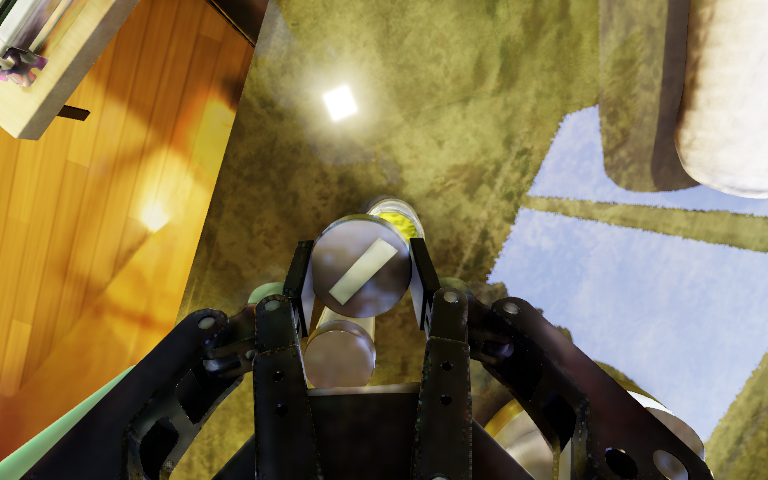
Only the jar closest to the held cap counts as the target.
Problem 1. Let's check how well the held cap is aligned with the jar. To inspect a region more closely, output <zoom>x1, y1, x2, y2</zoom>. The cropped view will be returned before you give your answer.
<zoom>240, 130, 460, 350</zoom>
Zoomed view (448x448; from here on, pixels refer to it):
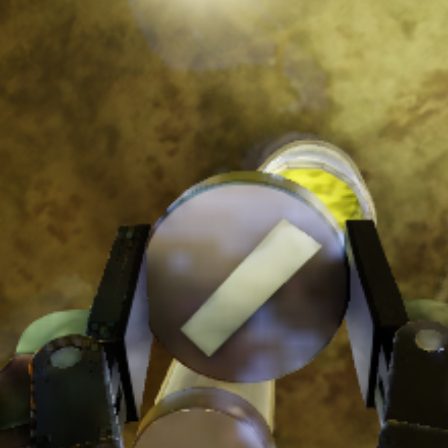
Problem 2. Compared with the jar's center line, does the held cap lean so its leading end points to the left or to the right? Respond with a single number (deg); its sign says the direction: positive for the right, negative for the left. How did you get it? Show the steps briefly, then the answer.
Leading end at (249, 269)
10 mm back along its center line: (247, 281)
If it were straight, that would be at (246, 280)
The difference has a component of 1.4 px to the right
At about 4.69 px/mm, that's 1.4 / 4.69 = 0.3 mm
Its rear end leans asin(0.3 / 10) = 2° that way, so its leading end points to the left
So: -2
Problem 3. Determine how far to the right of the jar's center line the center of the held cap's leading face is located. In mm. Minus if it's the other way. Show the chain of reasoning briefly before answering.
Leading end at (249, 269), jar at (304, 234)
Gap along the axis ≈ 31.3 mm
Pushed straight on, it lands at (256, 240)
Its miss has a component of 47.7 px to the left
Scale that way ≈ 3.62 px/mm
Offset = 47.7 / 3.62 = 13.2 mm
So: -13.2
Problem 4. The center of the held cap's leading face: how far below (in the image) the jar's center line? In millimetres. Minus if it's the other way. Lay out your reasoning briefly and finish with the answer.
Leading end at (249, 269), jar at (304, 234)
Gap along the axis ≈ 31.3 mm
Pushed straight on, it lands at (256, 240)
Its miss has a component of 6.2 px toward the bottom of the picture
Scale that way ≈ 3.55 px/mm
Offset = 6.2 / 3.55 = 1.7 mm
So: 1.7
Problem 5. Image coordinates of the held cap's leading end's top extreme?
(247, 169)
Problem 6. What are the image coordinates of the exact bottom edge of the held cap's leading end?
(250, 362)
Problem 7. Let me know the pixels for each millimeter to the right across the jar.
3.6
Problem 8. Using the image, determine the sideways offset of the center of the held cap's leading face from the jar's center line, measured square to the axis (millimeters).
13.3
